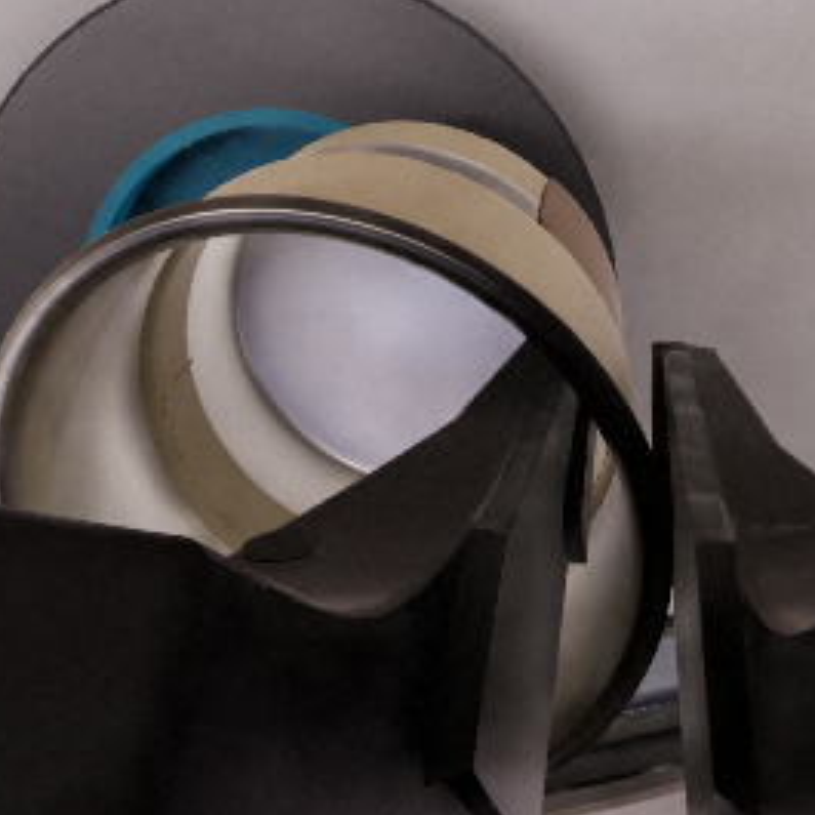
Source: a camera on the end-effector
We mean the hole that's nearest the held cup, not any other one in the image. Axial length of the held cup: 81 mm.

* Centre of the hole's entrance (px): (274, 315)
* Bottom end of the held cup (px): (416, 312)
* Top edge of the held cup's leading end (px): (407, 125)
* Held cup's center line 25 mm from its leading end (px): (390, 367)
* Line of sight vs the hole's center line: 14 degrees
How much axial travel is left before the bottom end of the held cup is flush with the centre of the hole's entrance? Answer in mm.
Can't tell exactly when looking along the axis: about 11 to 34 mm. A side view would settle it.
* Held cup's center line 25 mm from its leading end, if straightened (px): (418, 349)
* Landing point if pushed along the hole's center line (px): (415, 296)
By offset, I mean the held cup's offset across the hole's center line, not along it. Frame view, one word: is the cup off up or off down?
up
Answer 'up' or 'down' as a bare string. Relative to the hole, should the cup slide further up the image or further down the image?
down
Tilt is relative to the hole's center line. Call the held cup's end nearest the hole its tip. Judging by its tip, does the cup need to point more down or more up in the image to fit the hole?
down
